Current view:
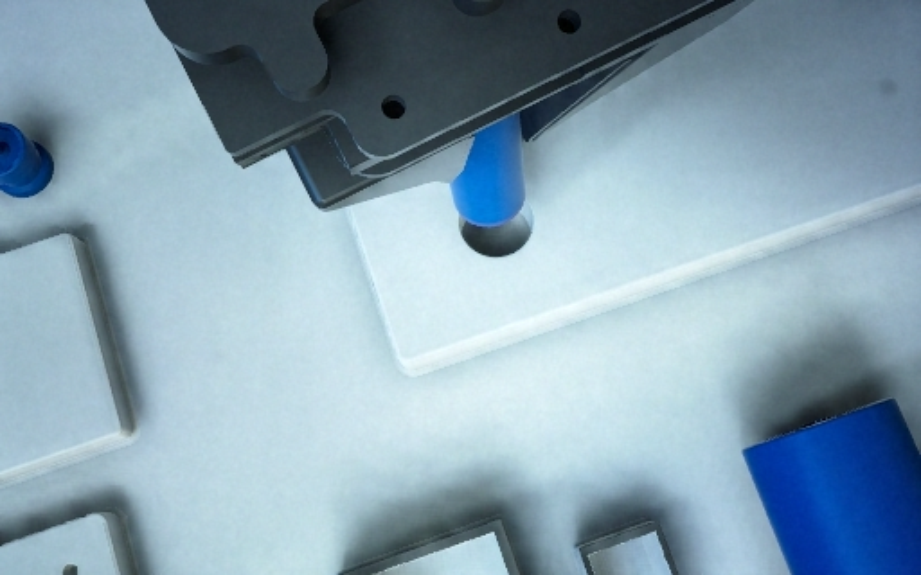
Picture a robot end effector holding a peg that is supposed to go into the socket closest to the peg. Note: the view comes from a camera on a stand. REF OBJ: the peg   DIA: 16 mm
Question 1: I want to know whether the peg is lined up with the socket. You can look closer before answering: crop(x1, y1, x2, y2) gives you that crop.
crop(340, 90, 570, 320)
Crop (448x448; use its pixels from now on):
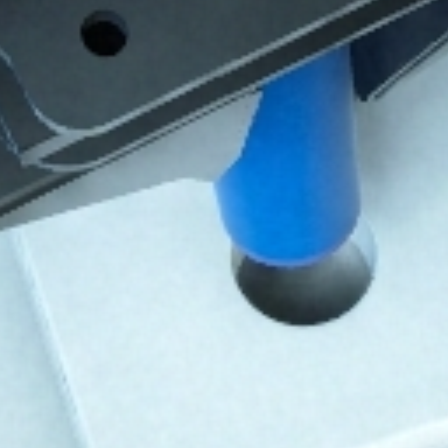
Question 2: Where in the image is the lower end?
[290, 203]
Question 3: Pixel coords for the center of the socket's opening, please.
[303, 255]
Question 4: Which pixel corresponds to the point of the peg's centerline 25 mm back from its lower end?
[274, 98]
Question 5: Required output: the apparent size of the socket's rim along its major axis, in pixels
145 px
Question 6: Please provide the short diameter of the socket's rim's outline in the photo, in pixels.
137 px
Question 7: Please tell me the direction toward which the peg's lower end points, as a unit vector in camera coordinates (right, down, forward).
[0.09, 0.34, 0.94]
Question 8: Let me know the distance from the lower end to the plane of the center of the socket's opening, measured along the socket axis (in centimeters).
0.80 cm
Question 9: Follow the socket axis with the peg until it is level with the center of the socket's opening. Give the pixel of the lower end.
[291, 225]
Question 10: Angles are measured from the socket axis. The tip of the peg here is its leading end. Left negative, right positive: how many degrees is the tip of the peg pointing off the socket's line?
3°
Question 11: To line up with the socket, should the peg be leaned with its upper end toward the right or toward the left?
Its upper end should be leaned toward the right.
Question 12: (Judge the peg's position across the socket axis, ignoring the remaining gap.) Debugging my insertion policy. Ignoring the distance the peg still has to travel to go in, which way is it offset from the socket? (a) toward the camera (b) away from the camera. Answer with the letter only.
b
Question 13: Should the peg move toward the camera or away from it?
toward
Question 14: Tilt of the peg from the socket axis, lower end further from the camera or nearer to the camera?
Nearer
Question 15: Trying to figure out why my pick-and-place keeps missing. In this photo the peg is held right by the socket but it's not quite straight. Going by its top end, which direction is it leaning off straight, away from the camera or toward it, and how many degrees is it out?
Away from the camera, 7°
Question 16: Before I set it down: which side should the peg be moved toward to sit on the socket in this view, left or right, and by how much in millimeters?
Right, 1.4 millimeters
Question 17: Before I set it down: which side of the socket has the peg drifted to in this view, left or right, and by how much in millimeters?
Left, 1.4 millimeters
